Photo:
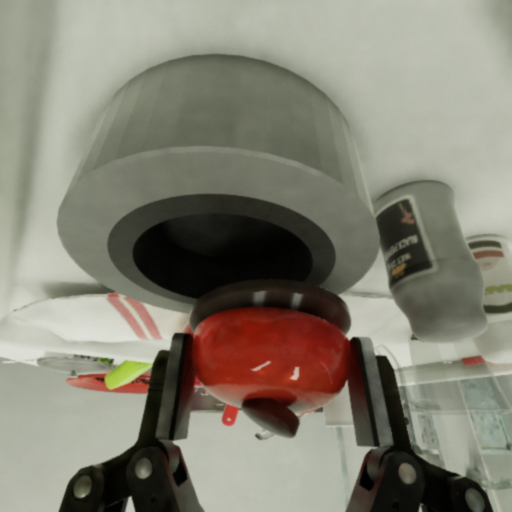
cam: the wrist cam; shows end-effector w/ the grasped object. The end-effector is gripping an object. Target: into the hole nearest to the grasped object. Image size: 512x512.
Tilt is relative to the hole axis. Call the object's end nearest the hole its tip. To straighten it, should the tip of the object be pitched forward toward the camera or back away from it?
The tip should be pitched forward toward the camera.
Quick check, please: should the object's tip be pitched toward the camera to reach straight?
Yes
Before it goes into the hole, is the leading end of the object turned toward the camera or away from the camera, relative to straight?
away
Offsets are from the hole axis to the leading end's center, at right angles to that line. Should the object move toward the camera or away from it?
toward
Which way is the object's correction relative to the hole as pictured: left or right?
Left
